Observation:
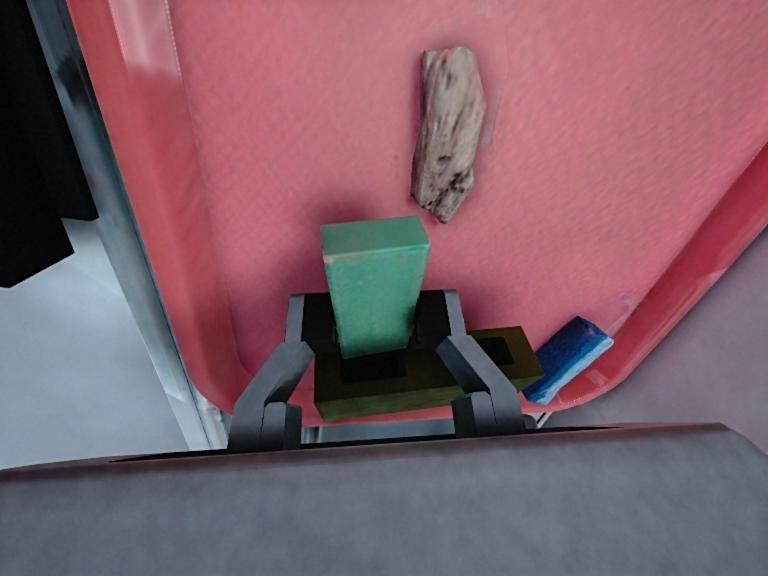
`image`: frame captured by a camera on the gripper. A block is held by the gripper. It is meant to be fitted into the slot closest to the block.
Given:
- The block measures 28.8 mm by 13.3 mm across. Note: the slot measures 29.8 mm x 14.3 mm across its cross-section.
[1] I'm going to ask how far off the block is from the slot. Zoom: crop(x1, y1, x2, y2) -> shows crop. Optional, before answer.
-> crop(230, 210, 450, 430)
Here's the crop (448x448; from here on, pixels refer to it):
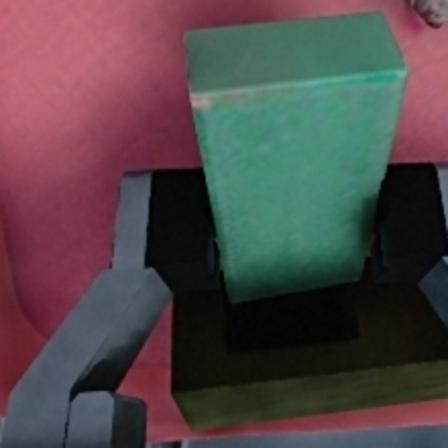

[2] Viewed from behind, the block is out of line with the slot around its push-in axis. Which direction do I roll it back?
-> Clockwise

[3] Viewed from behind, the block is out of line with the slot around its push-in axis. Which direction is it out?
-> Counterclockwise

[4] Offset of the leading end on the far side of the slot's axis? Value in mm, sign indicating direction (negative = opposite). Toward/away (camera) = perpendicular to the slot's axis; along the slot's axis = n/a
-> 8.4

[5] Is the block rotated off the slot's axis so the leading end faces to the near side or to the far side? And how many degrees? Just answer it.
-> near side, 1 degree

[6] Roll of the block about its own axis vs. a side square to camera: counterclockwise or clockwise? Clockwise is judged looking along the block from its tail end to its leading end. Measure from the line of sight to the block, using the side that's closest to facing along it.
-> counterclockwise

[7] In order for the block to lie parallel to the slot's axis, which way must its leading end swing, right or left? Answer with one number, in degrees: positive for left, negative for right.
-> 1

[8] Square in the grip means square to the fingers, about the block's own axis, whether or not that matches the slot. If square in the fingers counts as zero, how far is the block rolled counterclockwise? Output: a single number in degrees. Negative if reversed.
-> 8
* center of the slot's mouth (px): (289,313)
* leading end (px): (291,266)
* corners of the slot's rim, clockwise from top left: (220,290), (349,277), (360,338), (222,354)
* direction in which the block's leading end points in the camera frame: [-0.04, 0.62, 0.78]
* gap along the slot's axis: 6.6 mm
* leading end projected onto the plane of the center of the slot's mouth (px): (290,278)
